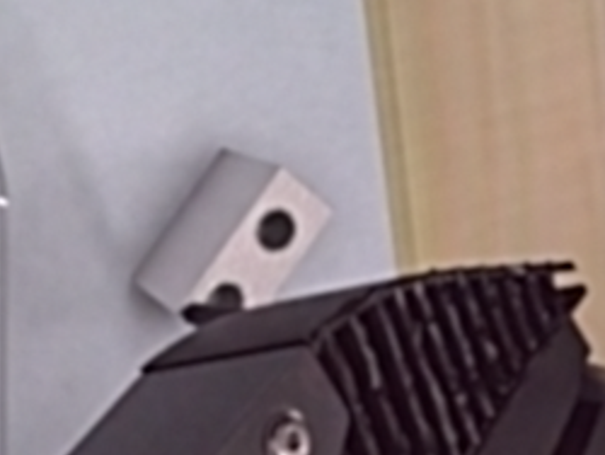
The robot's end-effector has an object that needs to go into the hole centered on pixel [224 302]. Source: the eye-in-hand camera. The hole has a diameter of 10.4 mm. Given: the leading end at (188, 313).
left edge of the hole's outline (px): (205, 304)
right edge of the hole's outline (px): (243, 300)
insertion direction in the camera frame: [-0.31, -0.27, 0.91]
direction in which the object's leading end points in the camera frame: [-0.34, -0.07, 0.94]
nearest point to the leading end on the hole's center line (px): (225, 303)
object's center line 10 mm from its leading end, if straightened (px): (203, 324)
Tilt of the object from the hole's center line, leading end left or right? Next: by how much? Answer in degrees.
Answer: 2.6 degrees left
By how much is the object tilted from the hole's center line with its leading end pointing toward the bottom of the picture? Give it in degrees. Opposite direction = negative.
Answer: 11.8
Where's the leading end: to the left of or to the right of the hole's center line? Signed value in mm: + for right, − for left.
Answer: -10.0
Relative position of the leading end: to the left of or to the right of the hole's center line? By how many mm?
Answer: 10.0 mm left
